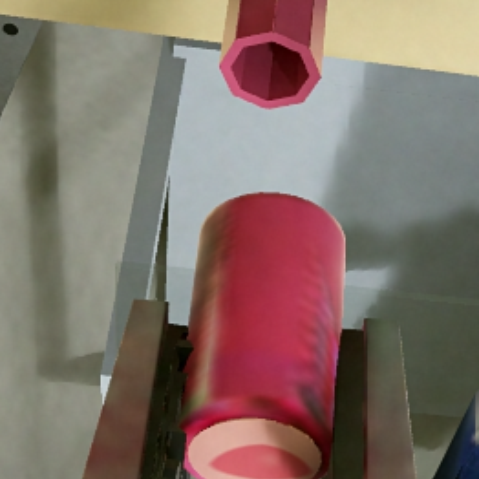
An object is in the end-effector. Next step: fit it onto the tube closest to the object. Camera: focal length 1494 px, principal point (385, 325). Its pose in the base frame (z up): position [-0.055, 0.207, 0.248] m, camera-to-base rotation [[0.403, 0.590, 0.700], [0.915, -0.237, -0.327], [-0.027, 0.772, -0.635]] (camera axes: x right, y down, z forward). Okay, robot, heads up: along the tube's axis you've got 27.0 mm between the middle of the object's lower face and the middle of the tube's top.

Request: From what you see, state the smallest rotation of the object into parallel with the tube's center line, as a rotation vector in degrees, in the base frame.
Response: [0, -1, 0]
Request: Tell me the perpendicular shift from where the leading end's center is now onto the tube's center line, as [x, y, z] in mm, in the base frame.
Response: [-2.8, -1.2, 0.0]
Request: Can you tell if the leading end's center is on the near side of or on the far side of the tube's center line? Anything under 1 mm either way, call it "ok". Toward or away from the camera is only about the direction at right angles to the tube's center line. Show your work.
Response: Leading end at (272, 240), tube at (270, 71)
Gap along the axis ≈ 27.0 mm
Pushed straight on, it lands at (288, 84)
Its miss has a component of 10.4 px to the far side
Scale that way ≈ 5.97 px/mm
Offset = 10.4 / 5.97 = 1.7 mm
=> far side
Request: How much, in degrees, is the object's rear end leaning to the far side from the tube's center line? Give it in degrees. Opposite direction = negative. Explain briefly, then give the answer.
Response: If it were straight, the object would be seen about 48° from end-on
It's seen about 48° from end-on
Its rear end leans 48 - 48 = 0°
=> 0
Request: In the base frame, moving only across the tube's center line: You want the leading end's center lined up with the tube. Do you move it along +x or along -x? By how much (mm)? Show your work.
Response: Move right ≈ -2.5 mm, along [0.52, 0.85, 0.00]
Move to the far side ≈ -1.7 mm, along [0.85, -0.52, 0.00]
x: -2.5 × 0.52 + -1.7 × 0.85 = -2.7 mm
=> -x, 2.7 mm
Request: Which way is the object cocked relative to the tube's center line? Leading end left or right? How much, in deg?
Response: left, 1°
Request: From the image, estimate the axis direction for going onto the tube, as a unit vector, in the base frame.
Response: [0.00, 0.00, -1.00]
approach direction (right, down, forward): [0.03, -0.77, 0.64]
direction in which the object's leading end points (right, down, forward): [0.02, -0.78, 0.62]
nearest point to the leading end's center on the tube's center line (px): (252, 227)
